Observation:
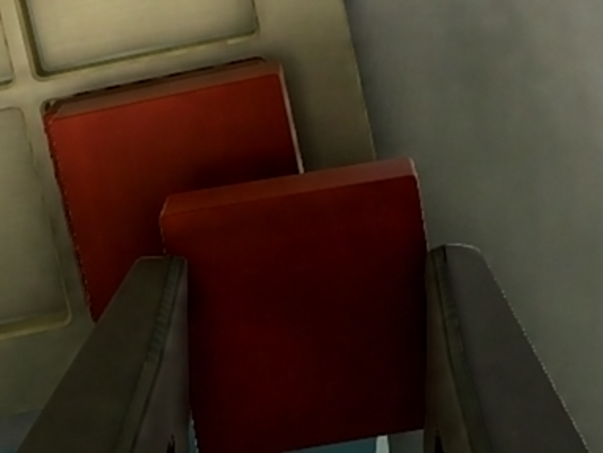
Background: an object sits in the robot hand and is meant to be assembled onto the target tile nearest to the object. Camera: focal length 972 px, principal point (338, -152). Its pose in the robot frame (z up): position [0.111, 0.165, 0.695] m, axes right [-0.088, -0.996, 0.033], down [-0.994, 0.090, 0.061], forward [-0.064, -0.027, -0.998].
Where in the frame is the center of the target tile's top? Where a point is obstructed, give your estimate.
(188, 208)
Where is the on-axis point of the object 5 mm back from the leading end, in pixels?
(307, 319)
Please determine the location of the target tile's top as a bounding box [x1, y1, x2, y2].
[46, 71, 326, 344]
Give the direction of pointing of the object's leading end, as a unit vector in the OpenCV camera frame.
[-0.02, -0.04, 1.00]
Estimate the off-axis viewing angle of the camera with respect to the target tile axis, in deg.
25 deg
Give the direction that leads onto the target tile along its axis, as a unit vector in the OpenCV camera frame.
[-0.03, -0.06, 1.00]
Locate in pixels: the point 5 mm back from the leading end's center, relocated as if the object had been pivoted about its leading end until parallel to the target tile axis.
(308, 320)
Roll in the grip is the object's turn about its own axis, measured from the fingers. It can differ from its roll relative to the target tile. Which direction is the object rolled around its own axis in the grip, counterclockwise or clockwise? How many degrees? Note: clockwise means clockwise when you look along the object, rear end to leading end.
counterclockwise, 9 deg
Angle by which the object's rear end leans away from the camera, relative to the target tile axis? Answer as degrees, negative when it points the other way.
-1
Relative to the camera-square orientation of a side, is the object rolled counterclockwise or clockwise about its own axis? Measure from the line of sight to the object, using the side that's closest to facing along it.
counterclockwise
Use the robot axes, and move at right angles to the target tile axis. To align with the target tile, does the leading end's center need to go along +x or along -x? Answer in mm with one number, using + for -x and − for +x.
-7.4
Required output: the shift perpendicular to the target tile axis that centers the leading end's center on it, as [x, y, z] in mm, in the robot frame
[7.4, 12.3, 0.0]
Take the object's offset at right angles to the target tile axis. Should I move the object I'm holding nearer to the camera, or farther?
I should move it nearer.
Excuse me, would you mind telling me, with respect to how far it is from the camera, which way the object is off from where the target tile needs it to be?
Too far from the camera
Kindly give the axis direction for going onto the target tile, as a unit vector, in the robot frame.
[0.00, 0.00, -1.00]
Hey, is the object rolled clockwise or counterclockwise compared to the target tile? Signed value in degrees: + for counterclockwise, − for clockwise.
-3
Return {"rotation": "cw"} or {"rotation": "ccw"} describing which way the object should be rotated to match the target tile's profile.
{"rotation": "ccw"}
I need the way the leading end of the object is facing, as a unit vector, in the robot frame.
[-0.02, -0.01, -1.00]
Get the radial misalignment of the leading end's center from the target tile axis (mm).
14.3 mm
